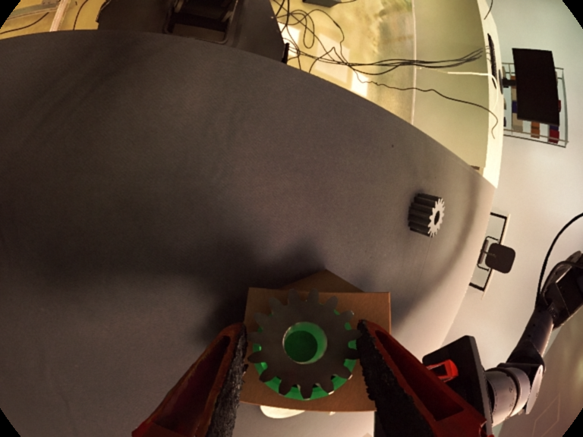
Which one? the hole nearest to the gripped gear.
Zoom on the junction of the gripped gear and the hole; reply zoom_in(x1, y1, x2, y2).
zoom_in(210, 257, 390, 437)
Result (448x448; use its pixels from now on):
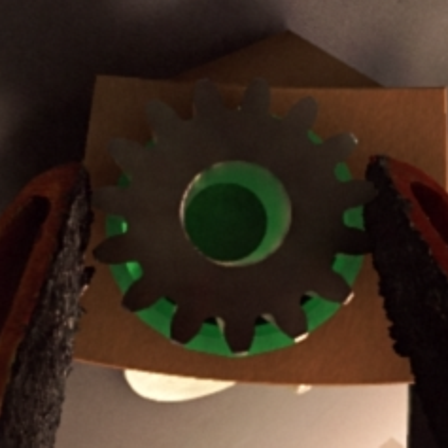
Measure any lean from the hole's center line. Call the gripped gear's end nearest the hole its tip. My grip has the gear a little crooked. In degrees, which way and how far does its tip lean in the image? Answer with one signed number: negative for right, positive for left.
7.7°
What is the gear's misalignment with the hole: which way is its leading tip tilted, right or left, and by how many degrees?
Left, 7.7 degrees
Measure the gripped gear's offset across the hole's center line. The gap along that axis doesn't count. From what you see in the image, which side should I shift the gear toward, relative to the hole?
The right
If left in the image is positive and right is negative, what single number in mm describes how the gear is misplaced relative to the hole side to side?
+1.1 mm
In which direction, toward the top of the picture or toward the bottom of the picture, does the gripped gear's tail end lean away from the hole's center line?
up
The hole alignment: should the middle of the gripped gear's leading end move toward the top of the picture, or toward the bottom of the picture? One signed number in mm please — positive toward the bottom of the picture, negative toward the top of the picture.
2.0
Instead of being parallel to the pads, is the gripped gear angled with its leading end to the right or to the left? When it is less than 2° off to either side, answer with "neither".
neither
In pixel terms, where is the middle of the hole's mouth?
(234, 232)
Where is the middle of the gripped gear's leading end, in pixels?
(225, 222)
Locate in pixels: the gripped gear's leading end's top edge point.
(224, 113)
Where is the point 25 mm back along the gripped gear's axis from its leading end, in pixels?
(236, 213)
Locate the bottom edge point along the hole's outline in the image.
(234, 340)
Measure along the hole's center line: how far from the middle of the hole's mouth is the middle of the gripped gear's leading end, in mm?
Can't tell exactly when looking along the axis: probably 3 to 16 mm. A side view would settle it.
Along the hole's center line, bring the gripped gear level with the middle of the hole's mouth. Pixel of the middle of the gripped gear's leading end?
(228, 223)
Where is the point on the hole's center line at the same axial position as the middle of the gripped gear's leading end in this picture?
(231, 232)
